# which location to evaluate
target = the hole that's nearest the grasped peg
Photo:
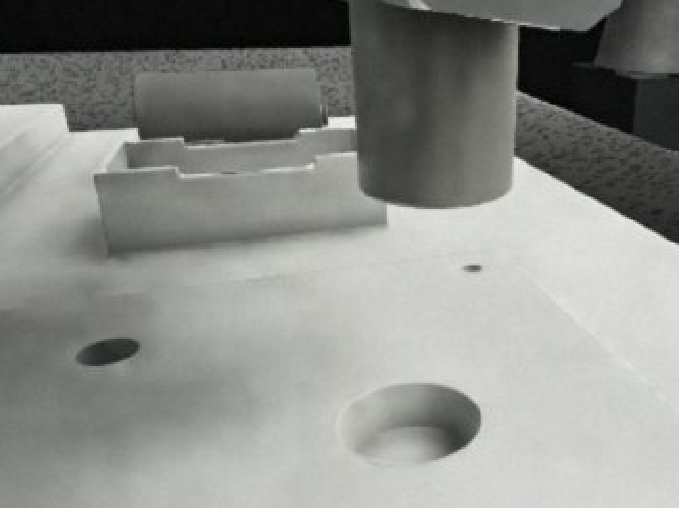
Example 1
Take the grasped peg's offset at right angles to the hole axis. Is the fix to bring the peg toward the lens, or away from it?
Away from the lens, 1.4 mm.
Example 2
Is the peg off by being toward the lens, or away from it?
Toward the lens, 1.4 mm.
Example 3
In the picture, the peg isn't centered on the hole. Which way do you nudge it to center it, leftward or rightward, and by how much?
Leftward, 4.0 mm
